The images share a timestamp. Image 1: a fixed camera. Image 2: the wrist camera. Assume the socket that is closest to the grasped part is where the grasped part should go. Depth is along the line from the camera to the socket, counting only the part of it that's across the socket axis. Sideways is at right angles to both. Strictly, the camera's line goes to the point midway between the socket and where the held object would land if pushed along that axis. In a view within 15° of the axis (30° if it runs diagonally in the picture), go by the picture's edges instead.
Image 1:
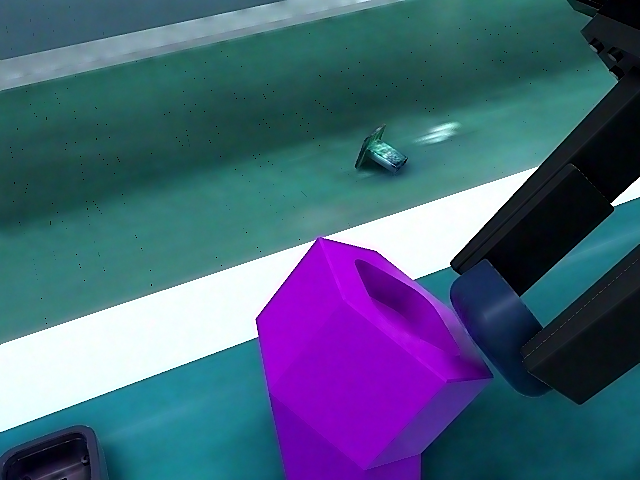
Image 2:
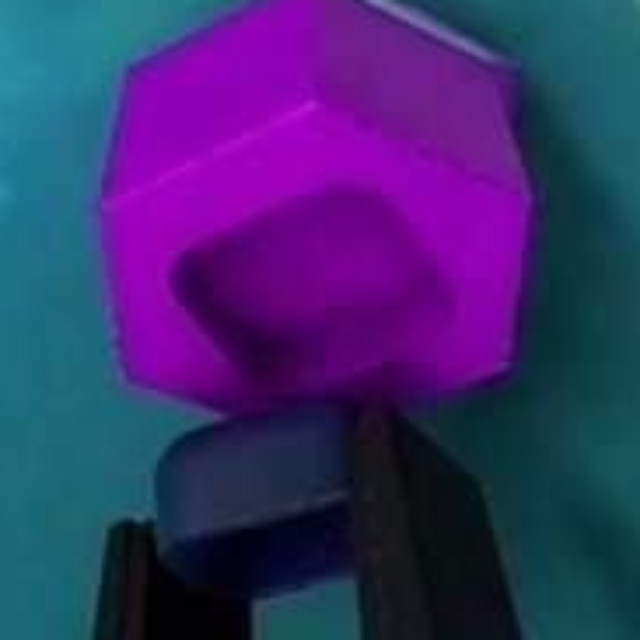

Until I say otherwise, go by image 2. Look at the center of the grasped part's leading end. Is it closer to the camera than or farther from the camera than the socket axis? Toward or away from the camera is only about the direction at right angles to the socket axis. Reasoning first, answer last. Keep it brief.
Image 2: leading end at (280, 438), socket at (316, 296)
Image 1: leading end at (481, 346), socket at (406, 305)
Let g be the gap along the axis, d the offset away from image 2's camera, and s the offset to the right in image 2
s ≈ -5.3 mm
In image 2 it looks 19.0 mm out along the axis: 0.71 g + 0.7 d + 0.02 s = 19.0
In image 1 it looks 21.9 mm across the axis (right is positive): 0.99 d - 0.13 s = 21.9
Solving: g = 5.8 mm, d = 21.4 mm
Answer: farther

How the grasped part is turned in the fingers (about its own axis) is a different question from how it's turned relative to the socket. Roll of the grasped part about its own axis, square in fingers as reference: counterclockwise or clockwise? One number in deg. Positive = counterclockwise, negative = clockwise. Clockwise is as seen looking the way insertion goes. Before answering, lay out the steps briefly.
Across its leading end, its midline runs from (188, 464) to (373, 412)
Square in the fingers, that would run from (203, 473) to (361, 401)
So it's rolled about 19° clockwise
Answer: -19

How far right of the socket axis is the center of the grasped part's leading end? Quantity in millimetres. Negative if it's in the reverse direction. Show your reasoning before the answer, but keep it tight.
Leading end at (280, 438), socket at (316, 296)
Gap along the axis ≈ 5.7 mm
Pushed straight in, it lands at (280, 404)
Its miss has a component of 38.9 px left
Scale that way ≈ 7.3 px/mm
Offset = 38.9 / 7.3 = 5.3 mm
Answer: -5.3

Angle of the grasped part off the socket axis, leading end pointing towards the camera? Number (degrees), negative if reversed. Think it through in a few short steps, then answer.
Leading end at (280, 438)
10 mm back along its center line: (291, 511)
If it were straight, that would be at (281, 503)
The difference has a component of 11.1 px farther from the camera
At about 4.59 px/mm, that's 11.1 / 4.59 = 2.4 mm
Its rear end leans asin(2.4 / 10) = 14° that way, so its leading end points closer to the camera
Answer: 14

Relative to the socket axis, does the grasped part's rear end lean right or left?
right

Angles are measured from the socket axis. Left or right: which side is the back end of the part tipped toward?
Right

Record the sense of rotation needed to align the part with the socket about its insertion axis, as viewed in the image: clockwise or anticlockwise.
anticlockwise

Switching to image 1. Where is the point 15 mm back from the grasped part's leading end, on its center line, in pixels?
(528, 313)

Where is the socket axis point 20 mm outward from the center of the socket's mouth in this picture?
(452, 251)

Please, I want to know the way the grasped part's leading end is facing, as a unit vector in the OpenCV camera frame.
[-0.78, 0.60, 0.16]

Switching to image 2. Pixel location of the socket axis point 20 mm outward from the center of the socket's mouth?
(322, 422)

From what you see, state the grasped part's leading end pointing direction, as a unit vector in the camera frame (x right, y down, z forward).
[-0.18, -0.73, 0.66]

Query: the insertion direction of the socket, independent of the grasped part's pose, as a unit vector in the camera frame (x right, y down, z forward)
[-0.04, -0.55, 0.83]

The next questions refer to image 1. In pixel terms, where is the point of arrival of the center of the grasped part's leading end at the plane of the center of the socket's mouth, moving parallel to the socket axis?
(467, 361)

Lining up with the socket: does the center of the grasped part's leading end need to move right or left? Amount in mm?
left, 22.0 mm
